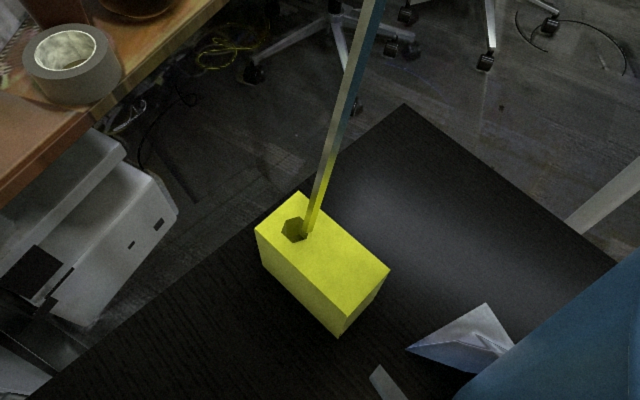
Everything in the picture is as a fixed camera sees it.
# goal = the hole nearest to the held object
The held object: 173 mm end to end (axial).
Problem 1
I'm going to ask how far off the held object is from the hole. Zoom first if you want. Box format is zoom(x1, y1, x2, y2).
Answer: zoom(270, 180, 370, 280)
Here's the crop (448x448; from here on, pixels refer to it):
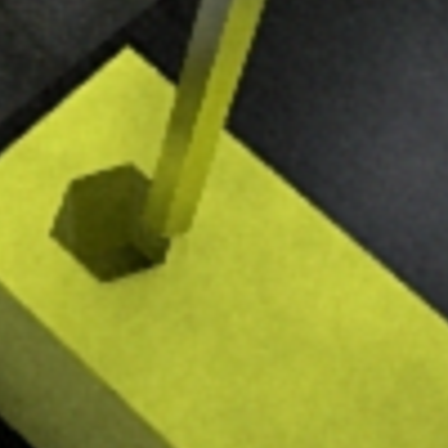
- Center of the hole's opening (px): (116,221)
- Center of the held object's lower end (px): (168,219)
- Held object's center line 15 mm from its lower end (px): (189,118)
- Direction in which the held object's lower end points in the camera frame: [-0.13, 0.56, 0.82]
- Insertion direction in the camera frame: [-0.04, 0.48, 0.87]
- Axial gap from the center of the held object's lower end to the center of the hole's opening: 0.0008 m
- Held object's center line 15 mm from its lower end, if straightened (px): (171,134)
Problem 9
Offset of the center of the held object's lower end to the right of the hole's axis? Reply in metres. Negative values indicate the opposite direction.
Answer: +0.0042
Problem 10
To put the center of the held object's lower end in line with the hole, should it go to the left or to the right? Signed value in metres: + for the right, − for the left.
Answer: -0.0042
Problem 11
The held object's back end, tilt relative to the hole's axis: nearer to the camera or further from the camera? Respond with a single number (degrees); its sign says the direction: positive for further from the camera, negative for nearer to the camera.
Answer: +5.3
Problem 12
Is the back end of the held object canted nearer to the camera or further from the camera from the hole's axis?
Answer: Further
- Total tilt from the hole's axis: 7.4°
